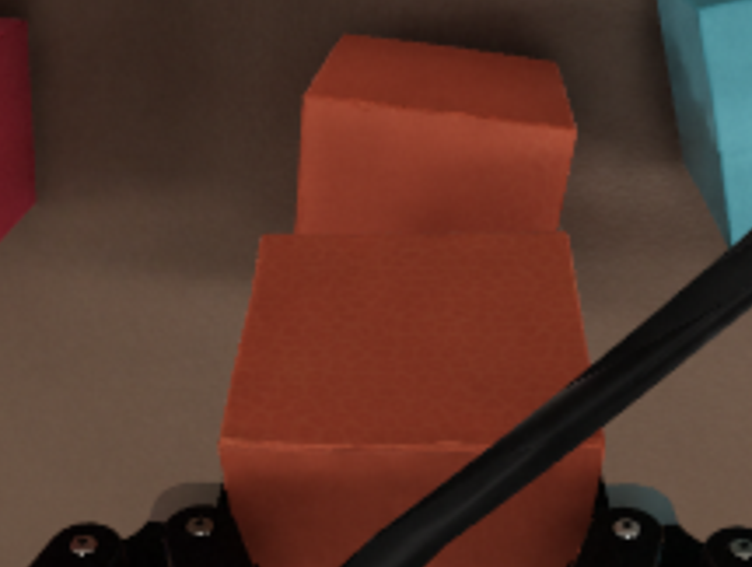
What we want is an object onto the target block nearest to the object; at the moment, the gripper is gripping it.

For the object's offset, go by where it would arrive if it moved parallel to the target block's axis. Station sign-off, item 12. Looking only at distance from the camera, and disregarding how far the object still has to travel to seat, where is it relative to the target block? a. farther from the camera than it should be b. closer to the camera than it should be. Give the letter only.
a

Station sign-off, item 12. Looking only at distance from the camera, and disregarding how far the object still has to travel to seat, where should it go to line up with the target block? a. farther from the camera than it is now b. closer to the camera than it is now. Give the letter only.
b

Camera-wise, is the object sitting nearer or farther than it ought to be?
farther

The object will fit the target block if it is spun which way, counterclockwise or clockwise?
clockwise

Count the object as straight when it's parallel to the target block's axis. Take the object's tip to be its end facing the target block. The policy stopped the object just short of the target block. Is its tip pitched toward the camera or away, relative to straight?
Its tip is pitched toward the camera.

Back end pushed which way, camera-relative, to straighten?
Toward the camera.

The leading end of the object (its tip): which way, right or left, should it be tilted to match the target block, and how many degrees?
Right, 4.6°

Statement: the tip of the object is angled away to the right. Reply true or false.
false

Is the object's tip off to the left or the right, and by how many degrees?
The left, 4.6°
